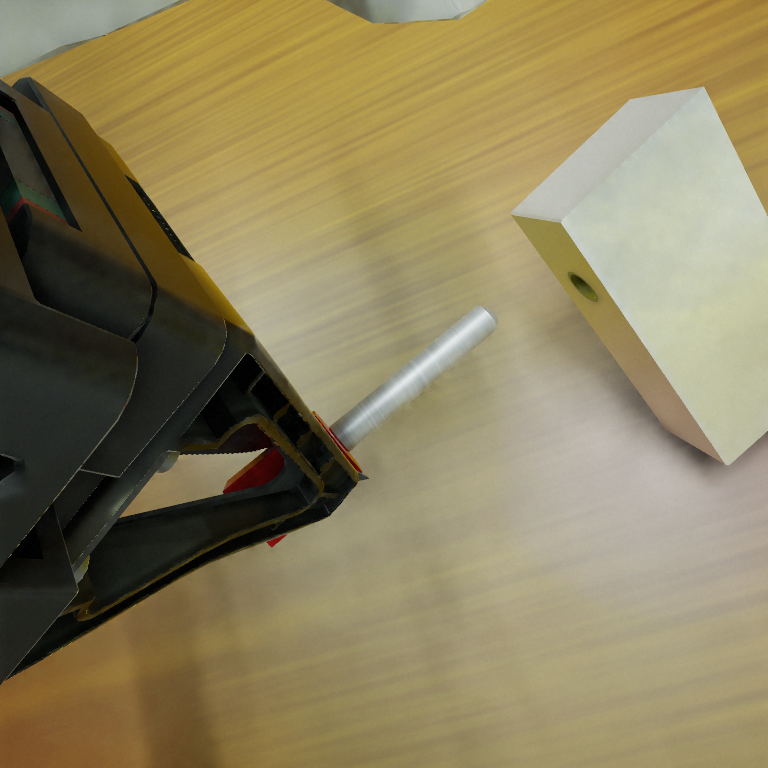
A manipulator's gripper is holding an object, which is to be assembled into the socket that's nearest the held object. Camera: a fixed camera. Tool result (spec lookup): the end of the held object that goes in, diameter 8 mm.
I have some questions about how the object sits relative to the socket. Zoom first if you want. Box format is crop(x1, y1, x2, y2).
crop(400, 210, 660, 470)
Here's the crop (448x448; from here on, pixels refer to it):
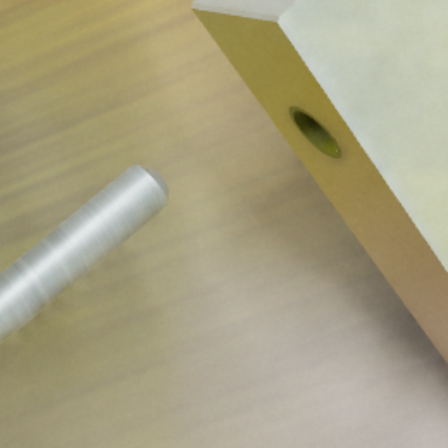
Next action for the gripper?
Swing the object's back end 3° down in the image and 8° away from the camera, pivoting on its leading end. Shift the object 10.7 mm down in the image and 2.8 mm away from the camera. Then guide it straight in.
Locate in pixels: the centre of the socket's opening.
(314, 132)
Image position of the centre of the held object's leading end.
(157, 179)
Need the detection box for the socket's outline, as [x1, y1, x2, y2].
[293, 110, 336, 154]
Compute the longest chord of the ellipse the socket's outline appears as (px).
59
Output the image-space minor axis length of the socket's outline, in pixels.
18
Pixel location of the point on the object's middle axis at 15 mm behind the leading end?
(79, 243)
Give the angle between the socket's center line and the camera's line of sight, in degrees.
73
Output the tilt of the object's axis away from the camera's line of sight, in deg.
73
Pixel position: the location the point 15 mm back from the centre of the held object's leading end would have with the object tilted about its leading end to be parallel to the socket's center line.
(82, 249)
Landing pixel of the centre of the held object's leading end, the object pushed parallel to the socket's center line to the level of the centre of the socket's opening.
(267, 76)
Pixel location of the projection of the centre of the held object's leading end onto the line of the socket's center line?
(205, 234)
